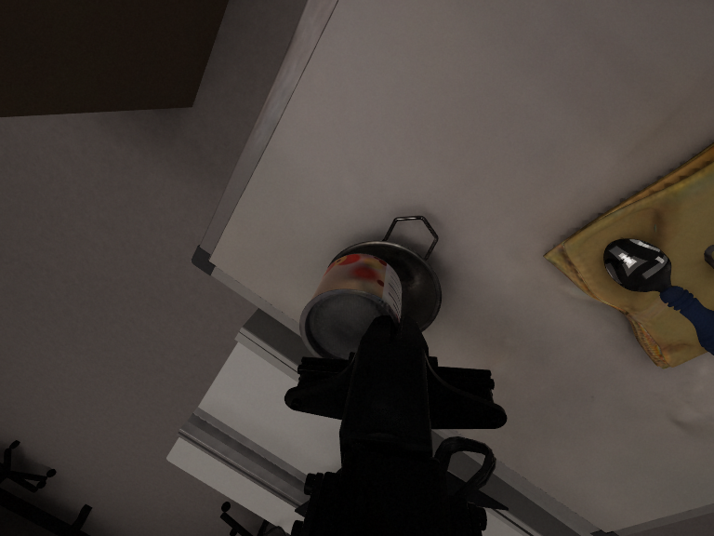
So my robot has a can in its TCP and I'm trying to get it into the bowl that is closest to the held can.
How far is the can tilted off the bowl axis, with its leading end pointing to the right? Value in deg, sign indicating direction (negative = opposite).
-3.0
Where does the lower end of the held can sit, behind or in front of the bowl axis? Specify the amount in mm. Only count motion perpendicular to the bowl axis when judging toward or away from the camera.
in front, 7.5 mm
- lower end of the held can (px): [361, 289]
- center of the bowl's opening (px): [379, 296]
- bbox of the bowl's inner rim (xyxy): [328, 246, 436, 338]
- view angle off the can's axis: 32.0°
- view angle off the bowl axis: 33.8°
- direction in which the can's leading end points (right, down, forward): [0.15, -0.46, 0.88]
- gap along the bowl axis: 10.0 mm
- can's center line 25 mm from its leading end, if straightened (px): [354, 307]
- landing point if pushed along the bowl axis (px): [363, 283]
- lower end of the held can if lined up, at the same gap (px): [378, 303]
